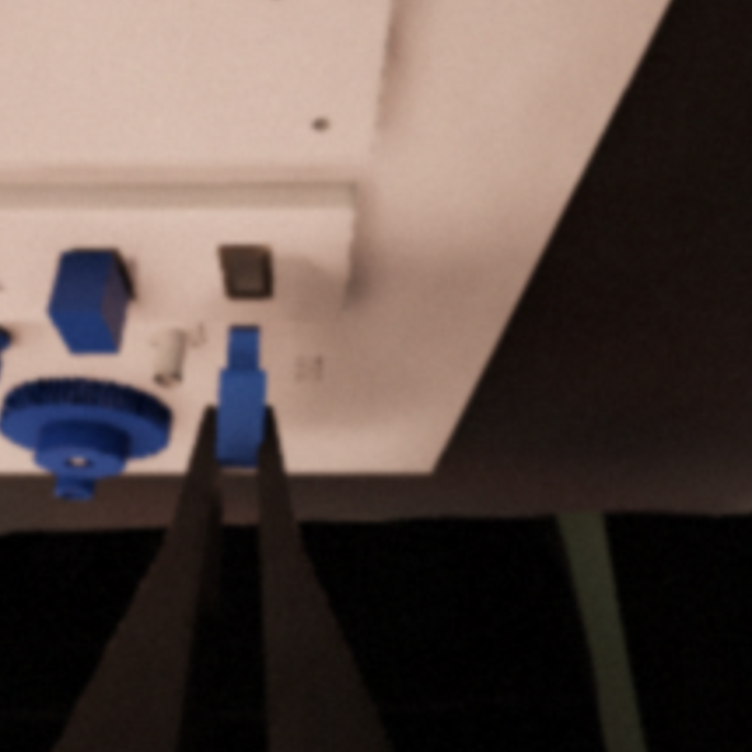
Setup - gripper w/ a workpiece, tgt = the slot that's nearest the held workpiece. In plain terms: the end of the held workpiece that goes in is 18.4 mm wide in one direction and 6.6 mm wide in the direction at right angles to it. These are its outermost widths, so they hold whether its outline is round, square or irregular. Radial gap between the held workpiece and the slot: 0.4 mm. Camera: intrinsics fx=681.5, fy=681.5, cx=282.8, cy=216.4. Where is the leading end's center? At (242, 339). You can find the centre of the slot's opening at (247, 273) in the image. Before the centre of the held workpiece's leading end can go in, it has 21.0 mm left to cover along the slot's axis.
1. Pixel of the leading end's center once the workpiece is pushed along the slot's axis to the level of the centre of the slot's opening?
(246, 260)
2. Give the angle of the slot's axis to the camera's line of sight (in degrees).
57.2°
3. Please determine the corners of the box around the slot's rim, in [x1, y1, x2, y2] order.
[228, 251, 263, 294]
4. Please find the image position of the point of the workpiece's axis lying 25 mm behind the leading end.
(238, 458)
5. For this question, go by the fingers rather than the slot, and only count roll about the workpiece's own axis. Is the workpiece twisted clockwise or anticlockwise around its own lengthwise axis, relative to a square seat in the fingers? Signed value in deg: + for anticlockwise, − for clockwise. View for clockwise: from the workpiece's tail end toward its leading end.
-5.3
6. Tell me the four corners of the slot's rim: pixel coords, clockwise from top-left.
(228, 251), (260, 251), (263, 294), (234, 294)
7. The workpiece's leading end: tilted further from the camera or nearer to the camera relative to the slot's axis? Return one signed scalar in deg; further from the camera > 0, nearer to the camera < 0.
-8.1
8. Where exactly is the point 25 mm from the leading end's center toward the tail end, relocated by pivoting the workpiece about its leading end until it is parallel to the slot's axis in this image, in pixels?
(237, 453)
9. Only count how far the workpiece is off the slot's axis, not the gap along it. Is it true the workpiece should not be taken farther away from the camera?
No
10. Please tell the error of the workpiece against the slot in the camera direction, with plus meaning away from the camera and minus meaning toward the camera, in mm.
-6 mm
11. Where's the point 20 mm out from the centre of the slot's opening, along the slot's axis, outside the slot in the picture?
(244, 347)
